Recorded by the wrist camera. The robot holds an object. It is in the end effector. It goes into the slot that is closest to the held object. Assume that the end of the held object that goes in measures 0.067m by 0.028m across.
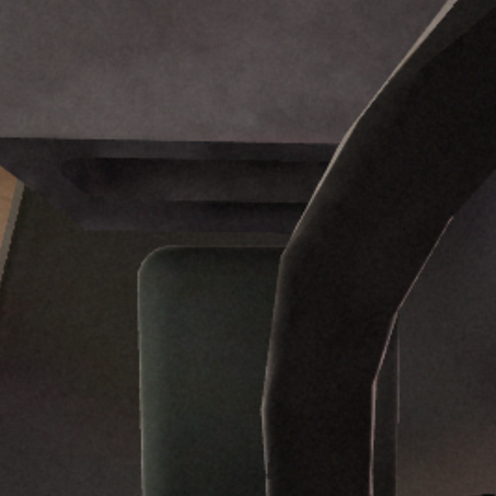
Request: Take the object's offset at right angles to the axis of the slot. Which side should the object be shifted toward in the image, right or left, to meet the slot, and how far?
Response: Left, 13.7 mm
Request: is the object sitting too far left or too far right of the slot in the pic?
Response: too far right
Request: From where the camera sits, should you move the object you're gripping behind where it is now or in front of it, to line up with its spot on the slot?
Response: In front
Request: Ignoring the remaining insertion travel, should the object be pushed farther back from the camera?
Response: No.
